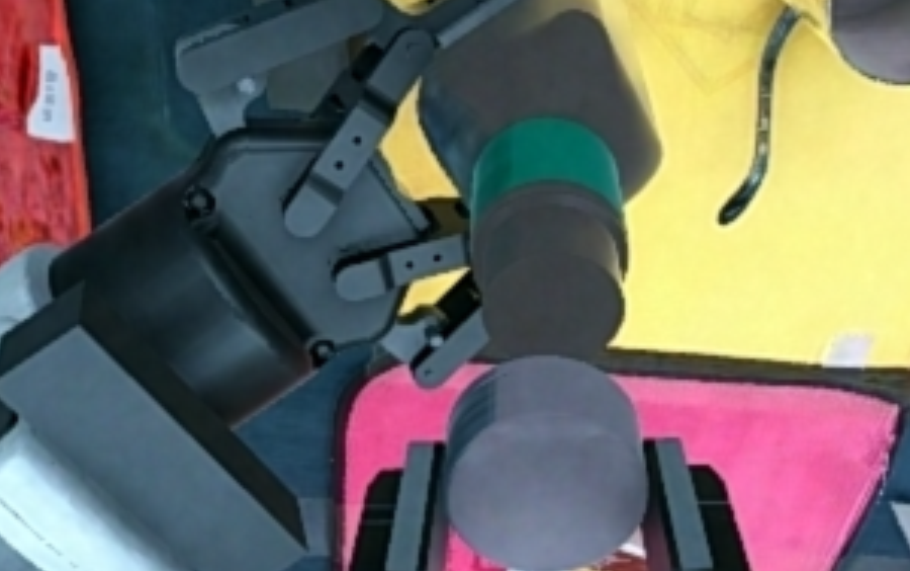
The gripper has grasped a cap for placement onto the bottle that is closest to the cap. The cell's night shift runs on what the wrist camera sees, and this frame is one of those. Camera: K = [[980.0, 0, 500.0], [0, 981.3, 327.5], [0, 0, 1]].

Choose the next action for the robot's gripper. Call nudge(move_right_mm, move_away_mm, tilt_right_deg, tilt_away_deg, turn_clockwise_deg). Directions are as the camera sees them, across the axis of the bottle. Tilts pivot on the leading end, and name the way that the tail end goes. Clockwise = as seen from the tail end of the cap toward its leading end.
nudge(3.9, -10.1, 1, 7, 0)
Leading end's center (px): (542, 436)
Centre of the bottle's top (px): (552, 312)
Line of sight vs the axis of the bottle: 37°
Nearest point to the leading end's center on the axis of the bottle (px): (559, 398)
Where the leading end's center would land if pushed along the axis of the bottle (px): (537, 349)
